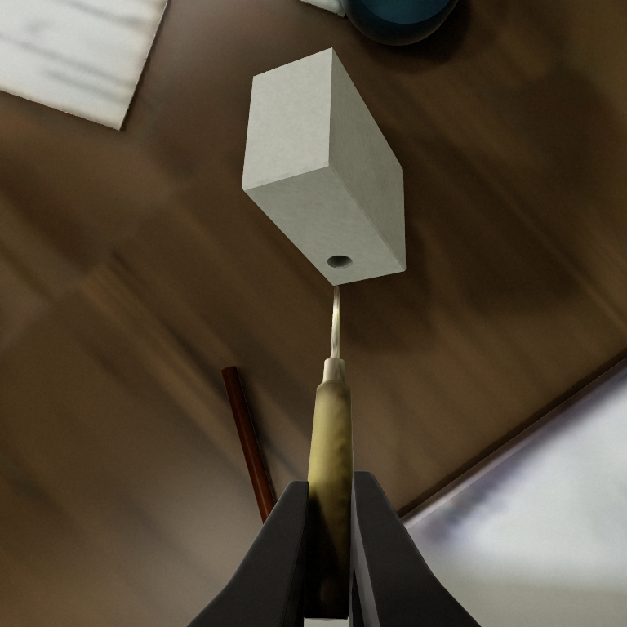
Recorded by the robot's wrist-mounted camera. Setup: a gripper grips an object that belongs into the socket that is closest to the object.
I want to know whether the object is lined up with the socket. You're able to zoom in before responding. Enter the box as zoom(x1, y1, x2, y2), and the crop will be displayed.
zoom(180, 160, 480, 460)
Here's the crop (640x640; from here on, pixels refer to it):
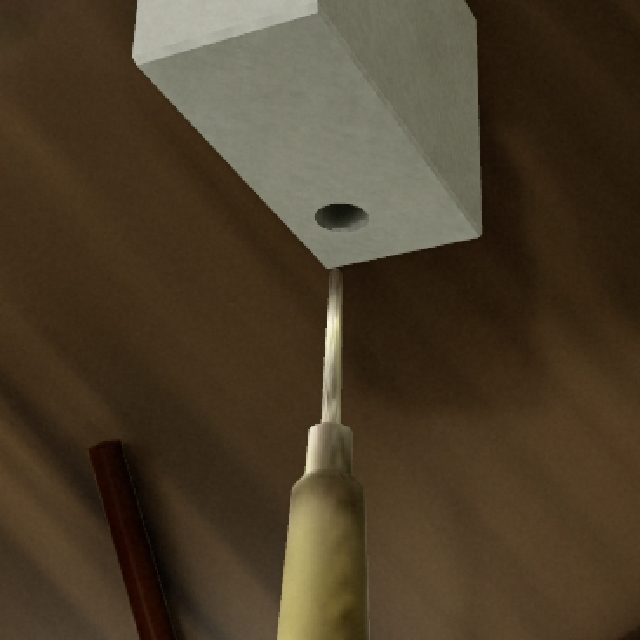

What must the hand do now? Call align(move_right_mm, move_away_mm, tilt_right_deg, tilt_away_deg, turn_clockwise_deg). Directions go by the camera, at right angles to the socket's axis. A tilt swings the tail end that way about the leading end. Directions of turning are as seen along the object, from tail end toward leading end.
align(0.4, 5.5, 0, -1, 0)
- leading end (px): (336, 267)
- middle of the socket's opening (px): (341, 218)
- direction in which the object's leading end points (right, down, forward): [0.04, -0.90, 0.43]
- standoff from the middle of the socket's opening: 0.88 cm
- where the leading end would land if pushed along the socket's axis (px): (338, 188)
